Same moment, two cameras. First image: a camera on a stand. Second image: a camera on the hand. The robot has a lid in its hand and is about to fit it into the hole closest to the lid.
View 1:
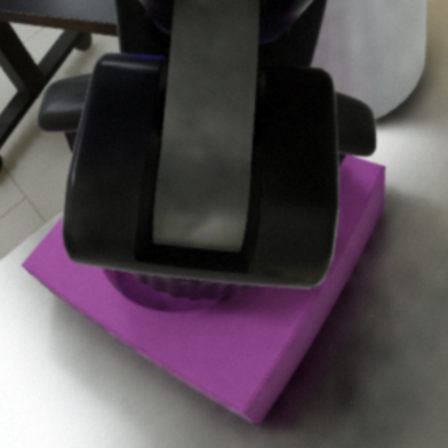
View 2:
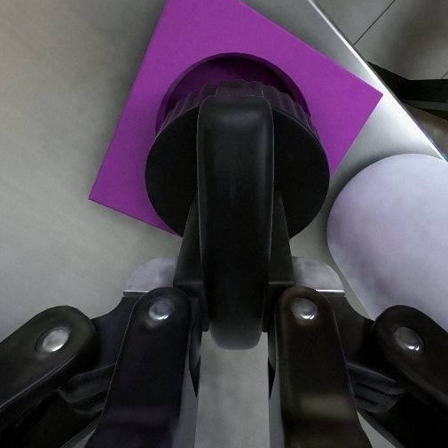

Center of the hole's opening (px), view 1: (185, 222)
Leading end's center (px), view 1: (200, 205)
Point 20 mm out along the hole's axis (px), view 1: (169, 194)
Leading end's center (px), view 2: (239, 161)
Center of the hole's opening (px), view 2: (235, 138)
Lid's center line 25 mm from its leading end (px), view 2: (238, 197)
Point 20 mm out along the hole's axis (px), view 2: (238, 147)
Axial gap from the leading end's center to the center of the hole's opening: 10.0 mm
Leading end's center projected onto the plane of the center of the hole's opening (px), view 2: (237, 156)
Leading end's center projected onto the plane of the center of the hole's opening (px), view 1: (207, 219)
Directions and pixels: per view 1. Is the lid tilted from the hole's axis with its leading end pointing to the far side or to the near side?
Far side
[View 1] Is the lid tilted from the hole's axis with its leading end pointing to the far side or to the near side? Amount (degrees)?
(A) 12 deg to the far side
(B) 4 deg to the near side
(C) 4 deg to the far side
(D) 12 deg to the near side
A
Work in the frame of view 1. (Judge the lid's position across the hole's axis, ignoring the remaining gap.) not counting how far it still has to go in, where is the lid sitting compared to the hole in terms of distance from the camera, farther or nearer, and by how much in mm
nearer, 3.2 mm
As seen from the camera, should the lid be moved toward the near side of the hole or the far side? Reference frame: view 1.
far
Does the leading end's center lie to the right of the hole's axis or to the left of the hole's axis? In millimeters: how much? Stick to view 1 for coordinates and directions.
7.5 mm right
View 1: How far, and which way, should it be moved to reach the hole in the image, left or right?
7.5 mm left
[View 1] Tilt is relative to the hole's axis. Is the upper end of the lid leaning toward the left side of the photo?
No
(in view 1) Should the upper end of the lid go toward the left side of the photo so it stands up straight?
Yes
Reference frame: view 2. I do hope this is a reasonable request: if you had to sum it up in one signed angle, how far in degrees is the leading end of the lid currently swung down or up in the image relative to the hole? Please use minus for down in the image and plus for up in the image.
+16°
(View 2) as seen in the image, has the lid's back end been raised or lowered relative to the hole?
it's been lowered.
